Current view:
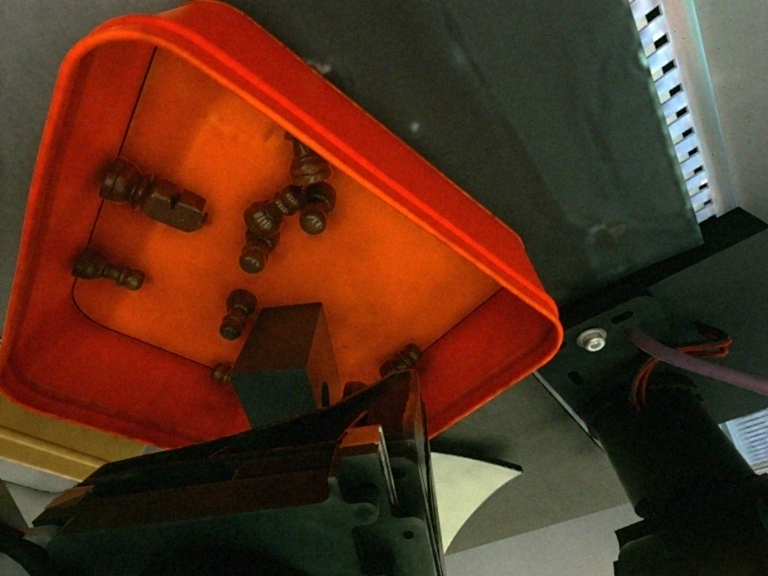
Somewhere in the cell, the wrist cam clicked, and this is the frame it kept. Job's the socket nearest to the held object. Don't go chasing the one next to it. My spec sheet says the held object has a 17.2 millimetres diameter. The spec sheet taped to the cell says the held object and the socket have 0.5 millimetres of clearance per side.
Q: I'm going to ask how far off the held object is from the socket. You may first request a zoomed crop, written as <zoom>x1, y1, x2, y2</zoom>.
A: <zoom>300, 340, 400, 440</zoom>
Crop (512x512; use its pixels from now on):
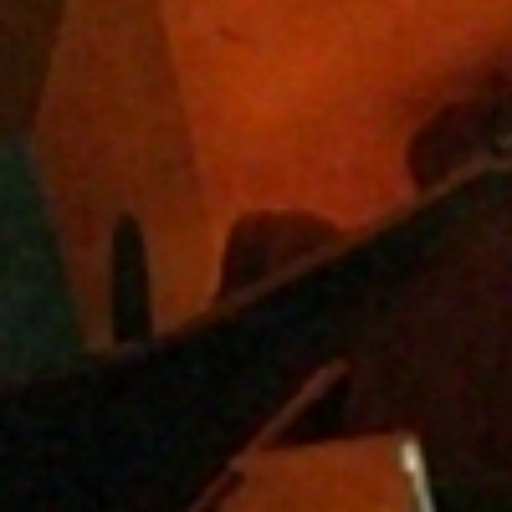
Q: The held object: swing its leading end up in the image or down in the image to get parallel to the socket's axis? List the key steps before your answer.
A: Leading end at (251, 296)
10 mm back along its center line: (345, 292)
If it were straight, that would be at (351, 286)
The difference has a component of 5.3 px down in the image
At about 10.54 px/mm, that's 5.3 / 10.54 = 0.5 mm
Its rear end leans asin(0.5 / 10) = 3° that way, so its leading end points up in the image
Answer: down
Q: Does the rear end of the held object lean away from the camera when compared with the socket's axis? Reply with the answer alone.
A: no
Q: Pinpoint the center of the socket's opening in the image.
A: (131, 302)
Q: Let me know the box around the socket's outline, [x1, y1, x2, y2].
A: [110, 209, 151, 399]
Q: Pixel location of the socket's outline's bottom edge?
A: (136, 398)
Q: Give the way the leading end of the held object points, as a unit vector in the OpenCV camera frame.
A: [-0.95, 0.12, 0.29]
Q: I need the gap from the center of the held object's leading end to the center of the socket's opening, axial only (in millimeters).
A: 12.1
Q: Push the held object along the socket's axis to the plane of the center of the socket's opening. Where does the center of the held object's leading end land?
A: (131, 308)
